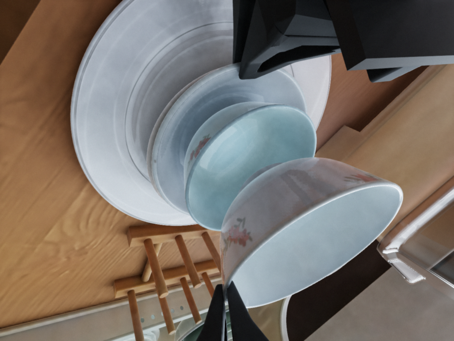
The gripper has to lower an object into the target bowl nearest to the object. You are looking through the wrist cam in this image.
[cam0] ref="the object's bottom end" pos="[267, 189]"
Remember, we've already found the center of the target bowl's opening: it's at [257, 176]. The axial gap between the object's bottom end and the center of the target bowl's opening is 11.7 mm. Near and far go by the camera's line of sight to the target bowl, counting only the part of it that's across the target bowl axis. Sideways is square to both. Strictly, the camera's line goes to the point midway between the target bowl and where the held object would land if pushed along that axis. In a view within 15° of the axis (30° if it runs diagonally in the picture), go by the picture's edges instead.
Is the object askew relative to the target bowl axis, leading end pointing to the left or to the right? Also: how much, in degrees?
Right, 5°

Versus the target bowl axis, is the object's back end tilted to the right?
No

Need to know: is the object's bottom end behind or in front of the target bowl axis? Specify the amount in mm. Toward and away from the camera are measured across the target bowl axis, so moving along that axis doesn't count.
Behind, 4.6 mm

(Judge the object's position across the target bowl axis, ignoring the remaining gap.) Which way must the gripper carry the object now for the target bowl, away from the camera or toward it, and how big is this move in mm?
Toward the camera, 4.6 mm.

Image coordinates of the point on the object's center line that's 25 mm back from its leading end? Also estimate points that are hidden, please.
[285, 214]

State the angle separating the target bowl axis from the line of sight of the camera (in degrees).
54°

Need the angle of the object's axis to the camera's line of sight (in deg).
57°

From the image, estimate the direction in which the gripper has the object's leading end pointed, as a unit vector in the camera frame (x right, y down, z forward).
[-0.37, -0.63, 0.68]

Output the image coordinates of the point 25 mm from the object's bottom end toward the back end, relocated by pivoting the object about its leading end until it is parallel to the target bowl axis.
[288, 212]

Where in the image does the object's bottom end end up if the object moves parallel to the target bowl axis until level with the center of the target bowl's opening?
[259, 179]
